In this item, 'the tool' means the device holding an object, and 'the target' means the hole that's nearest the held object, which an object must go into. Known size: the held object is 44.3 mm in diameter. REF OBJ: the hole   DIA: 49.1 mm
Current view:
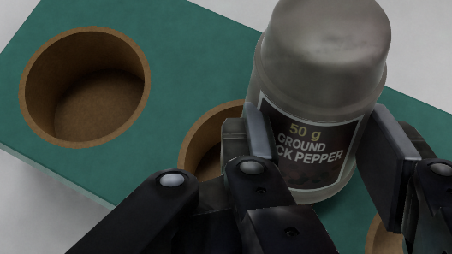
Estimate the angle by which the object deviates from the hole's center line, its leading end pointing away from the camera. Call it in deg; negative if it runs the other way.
-13.0
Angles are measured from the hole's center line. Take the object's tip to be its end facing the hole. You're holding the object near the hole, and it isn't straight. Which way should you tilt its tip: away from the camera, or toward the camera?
away
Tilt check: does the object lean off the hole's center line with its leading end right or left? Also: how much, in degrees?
left, 0.9°
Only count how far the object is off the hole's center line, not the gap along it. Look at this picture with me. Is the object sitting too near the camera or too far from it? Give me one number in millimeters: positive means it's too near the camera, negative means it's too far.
-8 mm
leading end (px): [294, 147]
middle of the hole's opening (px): [249, 166]
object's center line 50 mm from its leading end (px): [319, 62]
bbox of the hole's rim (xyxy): [184, 105, 315, 233]
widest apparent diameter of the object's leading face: 125 px
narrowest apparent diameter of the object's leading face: 105 px
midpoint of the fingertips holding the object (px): [307, 132]
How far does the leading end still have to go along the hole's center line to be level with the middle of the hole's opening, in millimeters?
Can't tell exactly from nearly end-on: roughly 0 to 17 mm. A side view would help.
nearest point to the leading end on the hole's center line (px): [249, 159]
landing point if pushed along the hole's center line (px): [292, 153]
